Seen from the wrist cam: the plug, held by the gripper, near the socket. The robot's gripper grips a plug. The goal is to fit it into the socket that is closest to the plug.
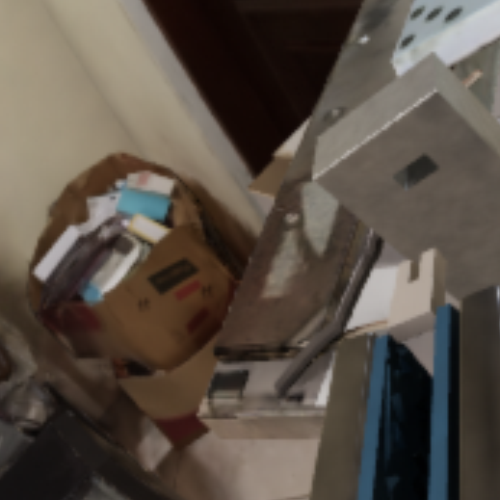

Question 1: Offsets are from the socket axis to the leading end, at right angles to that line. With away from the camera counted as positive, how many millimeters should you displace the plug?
5 mm
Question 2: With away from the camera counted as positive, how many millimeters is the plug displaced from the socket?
-5 mm
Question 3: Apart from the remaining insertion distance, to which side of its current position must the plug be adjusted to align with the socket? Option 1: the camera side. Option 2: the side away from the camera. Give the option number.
2
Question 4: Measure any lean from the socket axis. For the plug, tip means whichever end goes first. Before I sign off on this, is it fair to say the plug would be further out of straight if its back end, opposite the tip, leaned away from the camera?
No
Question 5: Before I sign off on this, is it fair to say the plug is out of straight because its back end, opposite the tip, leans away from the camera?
No
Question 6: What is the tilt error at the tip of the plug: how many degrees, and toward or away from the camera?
7° away from the camera
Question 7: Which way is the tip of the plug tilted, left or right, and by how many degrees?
Right, 6 degrees
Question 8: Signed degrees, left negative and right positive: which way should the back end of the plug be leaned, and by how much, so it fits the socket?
+6°
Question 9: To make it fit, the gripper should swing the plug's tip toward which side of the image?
Left
